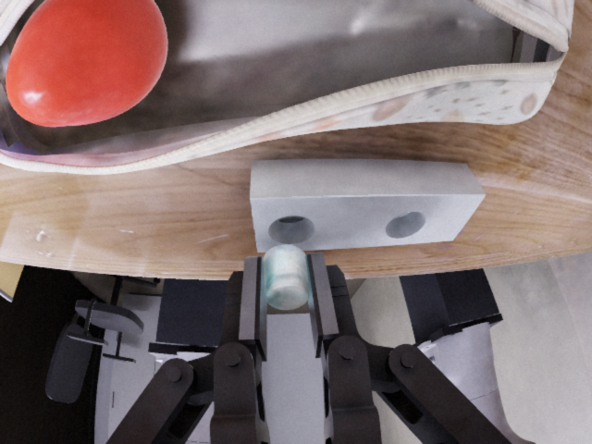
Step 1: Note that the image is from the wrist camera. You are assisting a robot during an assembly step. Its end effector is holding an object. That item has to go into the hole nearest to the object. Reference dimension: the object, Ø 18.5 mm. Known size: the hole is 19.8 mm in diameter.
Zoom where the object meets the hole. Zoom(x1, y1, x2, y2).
zoom(200, 190, 350, 340)
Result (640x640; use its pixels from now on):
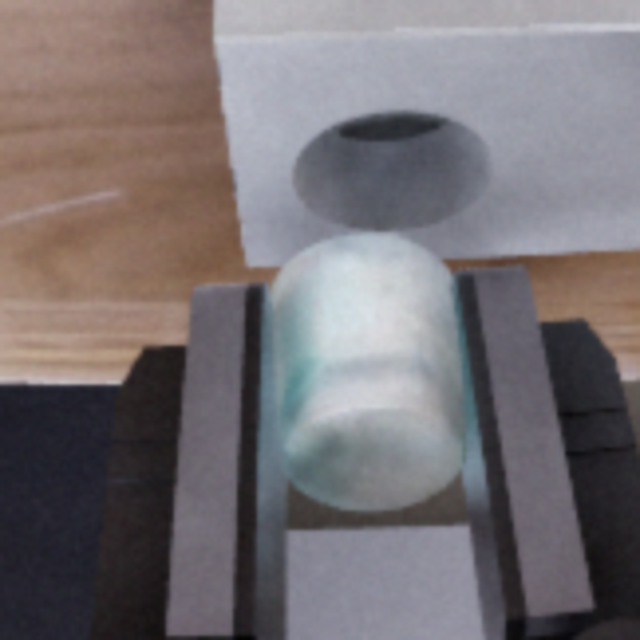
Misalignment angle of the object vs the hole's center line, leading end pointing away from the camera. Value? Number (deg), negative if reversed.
14
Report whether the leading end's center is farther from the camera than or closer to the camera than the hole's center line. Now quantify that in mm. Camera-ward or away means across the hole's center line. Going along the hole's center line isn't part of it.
7.9 mm farther
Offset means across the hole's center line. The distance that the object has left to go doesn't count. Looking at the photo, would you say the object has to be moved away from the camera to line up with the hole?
No
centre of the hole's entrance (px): (393, 175)
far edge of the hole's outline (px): (395, 231)
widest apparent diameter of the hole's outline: 202 px
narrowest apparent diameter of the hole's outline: 118 px
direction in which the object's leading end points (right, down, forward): [-0.08, -0.61, 0.79]
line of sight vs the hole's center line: 54°
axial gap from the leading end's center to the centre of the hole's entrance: 9.5 mm
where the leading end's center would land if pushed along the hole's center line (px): (358, 222)
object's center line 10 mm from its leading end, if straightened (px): (368, 392)
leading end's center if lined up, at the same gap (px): (400, 257)
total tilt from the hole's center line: 14°
